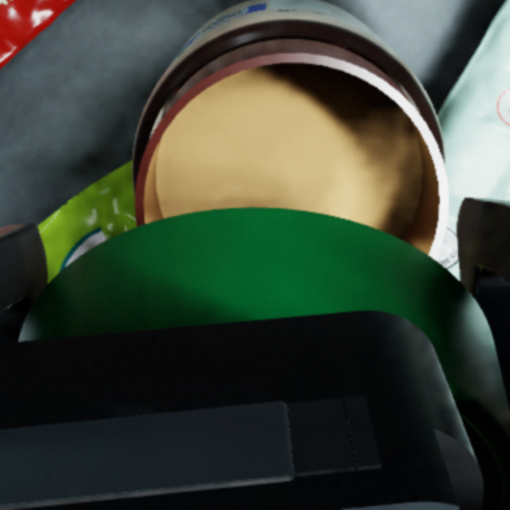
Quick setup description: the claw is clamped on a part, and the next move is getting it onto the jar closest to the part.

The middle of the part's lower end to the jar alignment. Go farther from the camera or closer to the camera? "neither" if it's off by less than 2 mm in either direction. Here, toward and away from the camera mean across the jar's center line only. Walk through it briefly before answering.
Leading end at (255, 385), jar at (291, 209)
Gap along the axis ≈ 46.5 mm
Pushed straight on, it lands at (257, 262)
Its miss has a component of 52.0 px farther from the camera
Scale that way ≈ 4.94 px/mm
Offset = 52.0 / 4.94 = 10.5 mm
Answer: closer
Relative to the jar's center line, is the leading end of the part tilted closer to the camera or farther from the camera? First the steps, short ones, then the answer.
If it were straight, the part would be seen about 30° from end-on
It's seen about 52° from end-on
Its rear end leans 52 - 30 = 22° farther from the camera, so its leading end points closer to the camera
Answer: closer
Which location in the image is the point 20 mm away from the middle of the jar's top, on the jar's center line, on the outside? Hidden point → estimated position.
(294, 248)
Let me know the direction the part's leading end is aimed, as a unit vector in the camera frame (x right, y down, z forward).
[0.02, -0.64, 0.77]
